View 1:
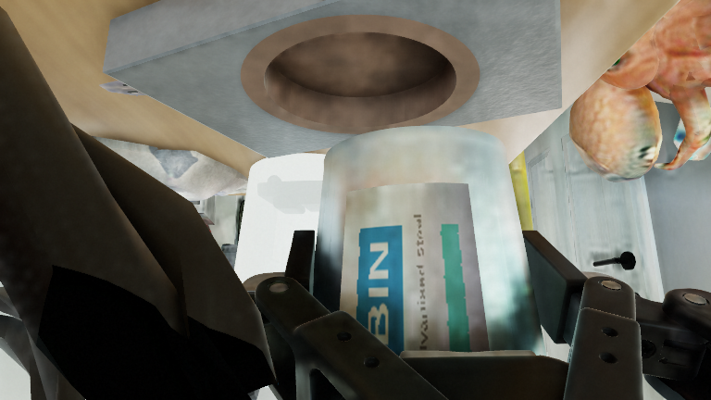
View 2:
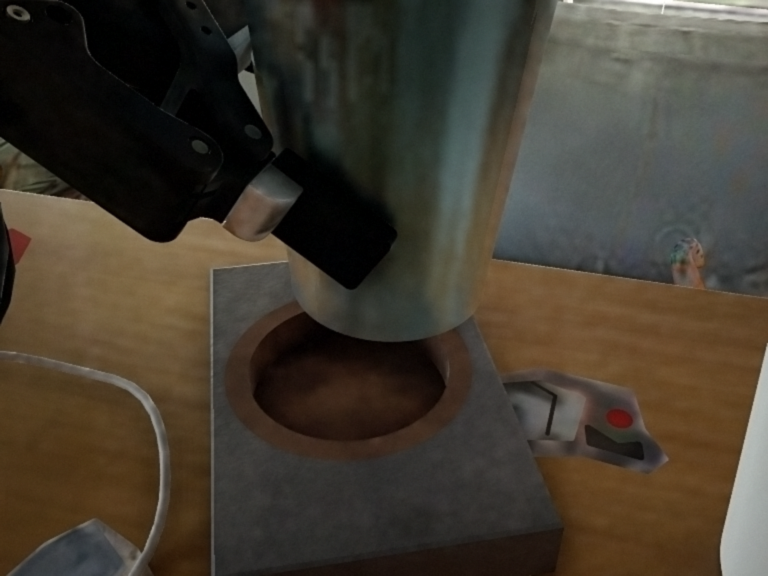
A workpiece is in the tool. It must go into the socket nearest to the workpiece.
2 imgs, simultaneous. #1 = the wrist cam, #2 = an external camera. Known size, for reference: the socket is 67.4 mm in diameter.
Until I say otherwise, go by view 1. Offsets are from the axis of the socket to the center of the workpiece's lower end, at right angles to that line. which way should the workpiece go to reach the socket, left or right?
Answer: left
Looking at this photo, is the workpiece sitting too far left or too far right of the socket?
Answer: It's sitting too far right.
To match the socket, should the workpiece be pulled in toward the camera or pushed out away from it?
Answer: Pulled in
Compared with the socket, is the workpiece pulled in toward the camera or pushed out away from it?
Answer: Pushed out
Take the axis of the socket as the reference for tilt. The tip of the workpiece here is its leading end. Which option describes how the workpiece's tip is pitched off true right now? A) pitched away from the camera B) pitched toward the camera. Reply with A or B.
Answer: B
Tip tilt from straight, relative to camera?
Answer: 2° toward the camera.
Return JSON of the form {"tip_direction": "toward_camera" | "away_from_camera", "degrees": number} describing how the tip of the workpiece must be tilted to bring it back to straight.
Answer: {"tip_direction": "away_from_camera", "degrees": 2}
